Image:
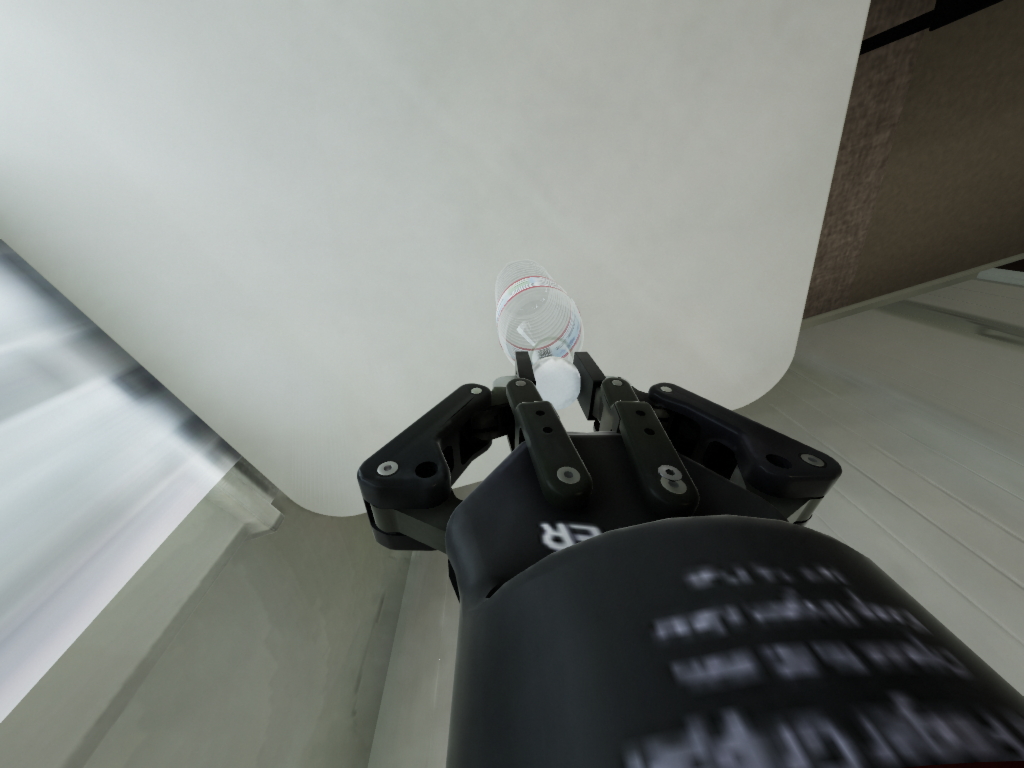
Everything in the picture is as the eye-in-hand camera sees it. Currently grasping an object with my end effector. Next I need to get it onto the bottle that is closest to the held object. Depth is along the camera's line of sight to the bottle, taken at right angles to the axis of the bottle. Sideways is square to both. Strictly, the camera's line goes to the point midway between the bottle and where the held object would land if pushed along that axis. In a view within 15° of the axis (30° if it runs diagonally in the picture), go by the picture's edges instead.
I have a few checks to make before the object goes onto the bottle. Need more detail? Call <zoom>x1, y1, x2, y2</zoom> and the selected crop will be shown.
<zoom>500, 330, 600, 430</zoom>
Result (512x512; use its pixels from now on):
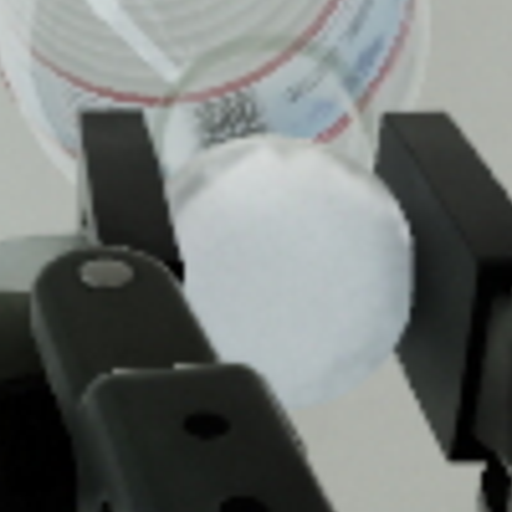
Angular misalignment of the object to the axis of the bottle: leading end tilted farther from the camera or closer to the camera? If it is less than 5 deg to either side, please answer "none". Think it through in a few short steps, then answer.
Leading end at (263, 268)
10 mm back along its center line: (282, 276)
If it were straight, that would be at (281, 319)
The difference has a component of 34.2 px closer to the camera
At about 8.16 px/mm, that's 34.2 / 8.16 = 4.2 mm
Its back end leans asin(4.2 / 10) = 25° that way, so its leading end points farther from the camera
=> farther
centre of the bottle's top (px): (277, 180)
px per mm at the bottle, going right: 8.7
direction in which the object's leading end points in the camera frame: [-0.06, -0.08, 0.99]
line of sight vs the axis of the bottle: 30 deg
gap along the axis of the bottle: 17.0 mm
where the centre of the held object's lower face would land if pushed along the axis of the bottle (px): (236, 193)
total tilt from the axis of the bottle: 27 deg
